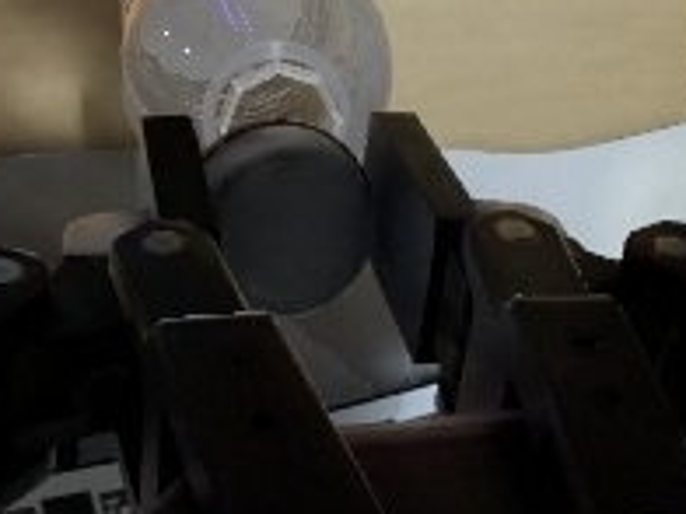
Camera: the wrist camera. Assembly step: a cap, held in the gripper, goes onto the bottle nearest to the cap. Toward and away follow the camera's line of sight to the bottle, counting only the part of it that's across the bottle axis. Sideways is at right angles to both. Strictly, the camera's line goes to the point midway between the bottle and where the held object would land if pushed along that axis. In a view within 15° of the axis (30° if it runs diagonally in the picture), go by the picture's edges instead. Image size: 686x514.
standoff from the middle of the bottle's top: 5.63 cm

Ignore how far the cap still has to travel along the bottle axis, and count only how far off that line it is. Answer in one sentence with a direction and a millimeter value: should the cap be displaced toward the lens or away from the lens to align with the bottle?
It should be displaced 4.4 mm away from the lens.

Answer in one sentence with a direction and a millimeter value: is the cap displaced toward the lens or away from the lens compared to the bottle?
It is displaced 4.4 mm toward the lens.

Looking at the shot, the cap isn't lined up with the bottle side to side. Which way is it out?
Left

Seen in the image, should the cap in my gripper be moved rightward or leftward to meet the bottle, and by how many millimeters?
Rightward, 7.3 mm
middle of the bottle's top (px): [281, 127]
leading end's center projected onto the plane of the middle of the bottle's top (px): [239, 123]
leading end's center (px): [275, 215]
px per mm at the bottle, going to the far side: 4.8
